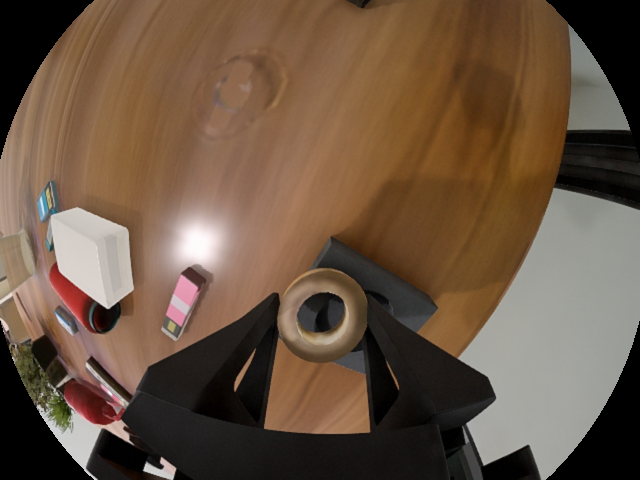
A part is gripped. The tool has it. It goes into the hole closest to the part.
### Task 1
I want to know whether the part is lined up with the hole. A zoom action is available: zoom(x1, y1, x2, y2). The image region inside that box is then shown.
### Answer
zoom(180, 130, 470, 420)
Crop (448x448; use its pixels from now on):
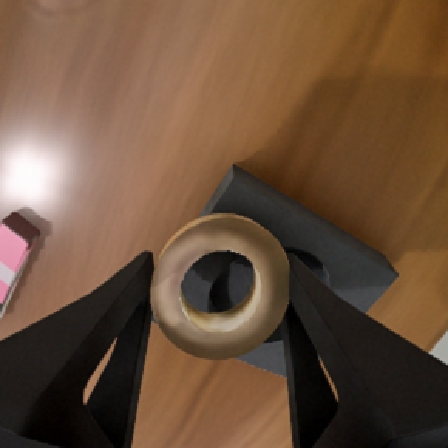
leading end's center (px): (216, 278)
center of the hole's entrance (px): (268, 300)
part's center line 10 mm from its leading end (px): (215, 285)
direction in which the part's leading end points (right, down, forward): [0.03, 0.07, 1.00]
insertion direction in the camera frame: [0.03, -0.30, 0.95]
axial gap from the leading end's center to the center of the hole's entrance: 11.5 mm
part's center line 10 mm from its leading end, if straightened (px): (215, 295)
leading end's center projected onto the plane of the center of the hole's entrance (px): (217, 260)
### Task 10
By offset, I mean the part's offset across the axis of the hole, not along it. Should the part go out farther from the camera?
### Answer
Yes
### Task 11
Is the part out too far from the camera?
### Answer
No
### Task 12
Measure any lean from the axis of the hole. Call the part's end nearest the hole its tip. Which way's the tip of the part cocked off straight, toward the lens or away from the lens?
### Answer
Away
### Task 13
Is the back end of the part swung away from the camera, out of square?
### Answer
No
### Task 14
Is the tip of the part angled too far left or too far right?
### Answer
Too far left
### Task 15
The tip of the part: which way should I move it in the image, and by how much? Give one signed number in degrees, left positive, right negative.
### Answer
-2°
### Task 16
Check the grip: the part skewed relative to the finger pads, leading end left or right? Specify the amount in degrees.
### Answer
0°
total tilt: 21°
